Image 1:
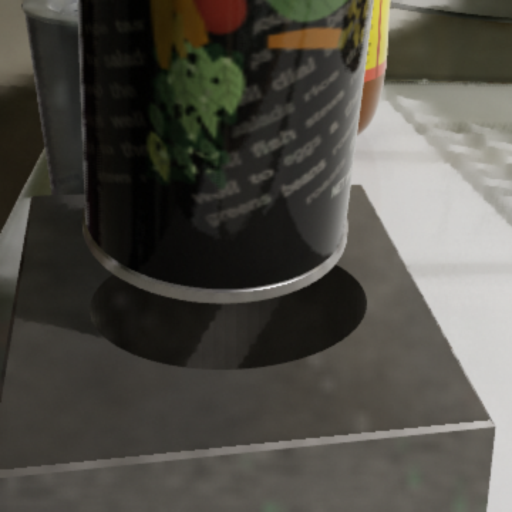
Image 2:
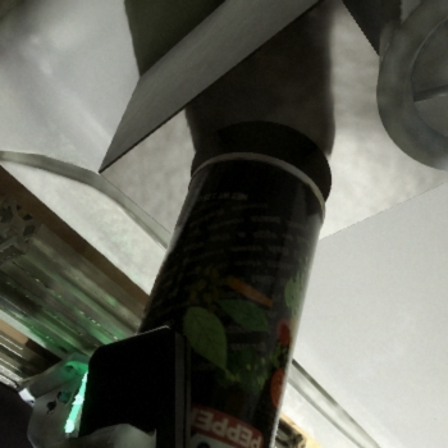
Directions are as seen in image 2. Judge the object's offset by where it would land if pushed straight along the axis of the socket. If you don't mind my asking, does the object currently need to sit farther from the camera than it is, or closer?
farther
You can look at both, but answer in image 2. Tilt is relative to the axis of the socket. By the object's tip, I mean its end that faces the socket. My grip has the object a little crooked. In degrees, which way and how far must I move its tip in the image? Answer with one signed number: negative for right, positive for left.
5°
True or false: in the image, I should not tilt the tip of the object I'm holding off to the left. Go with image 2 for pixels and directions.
False
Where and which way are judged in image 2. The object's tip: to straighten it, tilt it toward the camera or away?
Away, by 9°.
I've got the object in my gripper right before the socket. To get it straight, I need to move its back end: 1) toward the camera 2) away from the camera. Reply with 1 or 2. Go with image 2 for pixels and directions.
1
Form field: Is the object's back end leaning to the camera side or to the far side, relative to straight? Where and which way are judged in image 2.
The back end leans 9° to the far side.
